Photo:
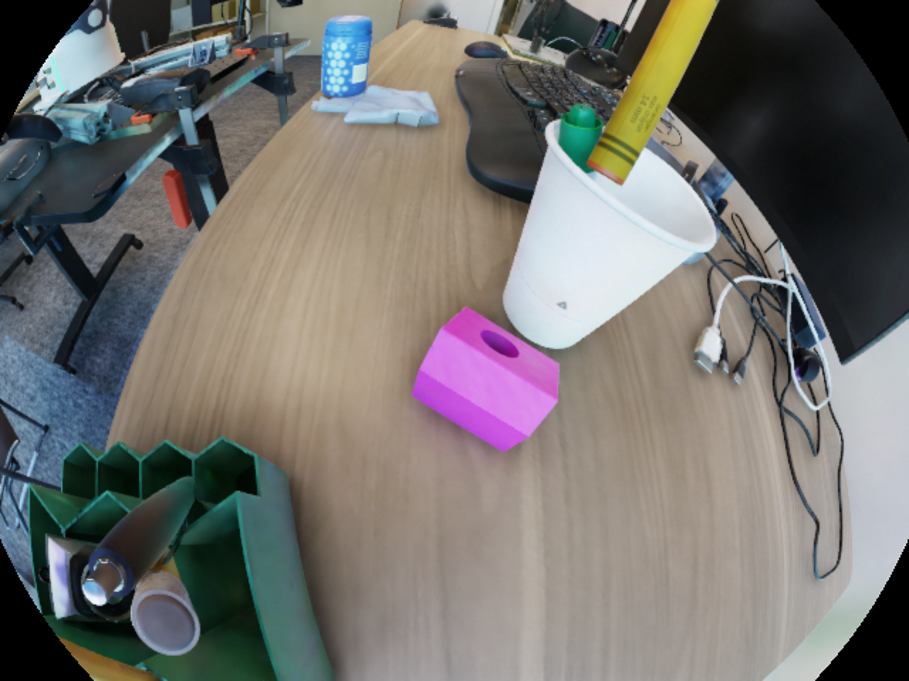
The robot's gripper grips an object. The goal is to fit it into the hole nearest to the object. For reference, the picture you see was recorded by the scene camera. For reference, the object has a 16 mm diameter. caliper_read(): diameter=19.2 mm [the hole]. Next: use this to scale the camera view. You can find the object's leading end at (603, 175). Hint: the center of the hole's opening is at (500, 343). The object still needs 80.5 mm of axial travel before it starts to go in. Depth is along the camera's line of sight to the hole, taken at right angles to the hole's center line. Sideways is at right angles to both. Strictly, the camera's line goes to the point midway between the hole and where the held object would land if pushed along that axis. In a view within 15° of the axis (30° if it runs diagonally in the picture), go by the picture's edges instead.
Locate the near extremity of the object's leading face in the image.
(603, 175)

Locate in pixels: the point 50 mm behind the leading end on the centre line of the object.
(661, 69)

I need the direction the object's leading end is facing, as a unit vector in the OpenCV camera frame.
[-0.37, 0.72, 0.58]

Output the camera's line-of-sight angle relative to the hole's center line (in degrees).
69°

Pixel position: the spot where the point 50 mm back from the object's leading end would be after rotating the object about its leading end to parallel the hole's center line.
(656, 77)

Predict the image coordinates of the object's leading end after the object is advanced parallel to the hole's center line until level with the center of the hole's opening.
(500, 347)

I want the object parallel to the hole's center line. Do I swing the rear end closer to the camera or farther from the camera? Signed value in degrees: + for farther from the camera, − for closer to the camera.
11
